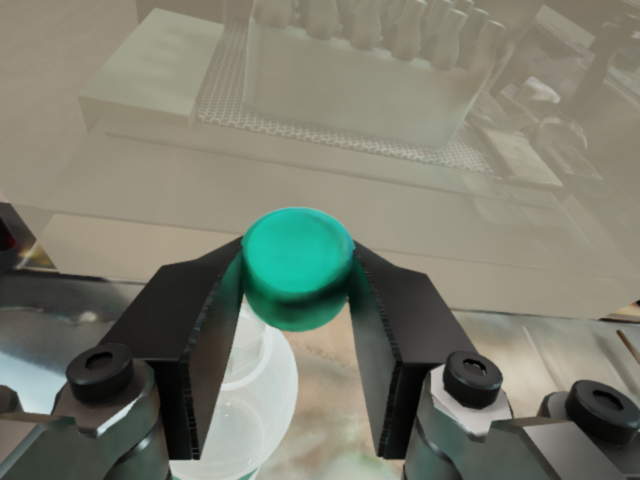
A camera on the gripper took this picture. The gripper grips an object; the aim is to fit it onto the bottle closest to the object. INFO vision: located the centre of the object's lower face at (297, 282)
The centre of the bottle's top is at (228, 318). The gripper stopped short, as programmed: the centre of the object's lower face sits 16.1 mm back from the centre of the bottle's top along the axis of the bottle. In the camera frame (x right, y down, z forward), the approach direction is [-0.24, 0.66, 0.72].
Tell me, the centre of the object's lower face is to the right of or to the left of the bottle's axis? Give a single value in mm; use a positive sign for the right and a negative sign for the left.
17.7

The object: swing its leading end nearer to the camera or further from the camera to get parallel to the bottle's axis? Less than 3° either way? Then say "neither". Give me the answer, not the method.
nearer

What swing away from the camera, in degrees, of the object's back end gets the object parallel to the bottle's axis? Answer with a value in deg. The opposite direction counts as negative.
6

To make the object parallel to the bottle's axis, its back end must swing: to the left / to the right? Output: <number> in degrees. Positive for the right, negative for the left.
9

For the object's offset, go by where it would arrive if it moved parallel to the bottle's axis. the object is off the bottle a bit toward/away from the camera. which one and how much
away, 6.9 mm

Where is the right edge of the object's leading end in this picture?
(349, 289)

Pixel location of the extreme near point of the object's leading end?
(290, 332)

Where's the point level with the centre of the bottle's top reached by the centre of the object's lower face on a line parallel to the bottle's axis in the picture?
(287, 310)

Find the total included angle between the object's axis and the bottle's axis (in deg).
11°
